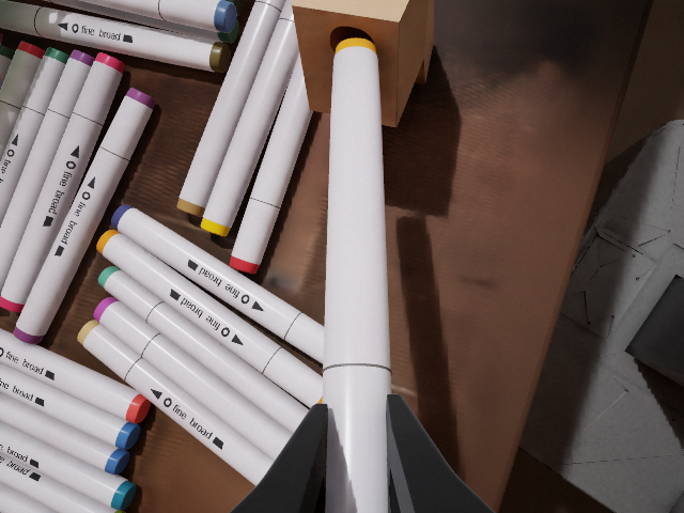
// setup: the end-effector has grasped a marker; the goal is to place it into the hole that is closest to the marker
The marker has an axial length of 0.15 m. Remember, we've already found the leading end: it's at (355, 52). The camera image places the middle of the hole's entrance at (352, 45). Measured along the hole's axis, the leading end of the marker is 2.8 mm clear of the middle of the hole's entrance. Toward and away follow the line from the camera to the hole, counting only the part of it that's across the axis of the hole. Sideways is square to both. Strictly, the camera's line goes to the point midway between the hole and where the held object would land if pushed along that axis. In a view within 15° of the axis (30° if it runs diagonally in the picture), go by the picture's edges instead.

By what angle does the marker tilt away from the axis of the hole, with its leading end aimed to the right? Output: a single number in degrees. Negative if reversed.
-17
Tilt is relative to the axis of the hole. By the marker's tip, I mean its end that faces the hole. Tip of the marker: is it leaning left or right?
Left.
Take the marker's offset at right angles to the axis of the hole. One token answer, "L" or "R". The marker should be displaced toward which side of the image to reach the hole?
L
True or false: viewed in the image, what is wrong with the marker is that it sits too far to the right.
True
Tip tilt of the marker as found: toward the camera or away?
As found, the tip is tilted 8° away from the camera.
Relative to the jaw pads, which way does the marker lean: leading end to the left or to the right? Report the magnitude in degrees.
0 degrees
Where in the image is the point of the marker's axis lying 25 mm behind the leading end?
(355, 103)
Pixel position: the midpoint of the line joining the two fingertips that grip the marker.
(357, 420)
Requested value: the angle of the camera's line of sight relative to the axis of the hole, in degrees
42
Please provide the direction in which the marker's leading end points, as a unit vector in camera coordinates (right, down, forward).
[0.01, -0.87, 0.49]
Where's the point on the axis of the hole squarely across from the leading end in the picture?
(349, 50)
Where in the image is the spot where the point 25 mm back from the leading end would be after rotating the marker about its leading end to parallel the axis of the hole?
(331, 101)
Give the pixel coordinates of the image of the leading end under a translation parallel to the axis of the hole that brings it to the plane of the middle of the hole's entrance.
(358, 46)
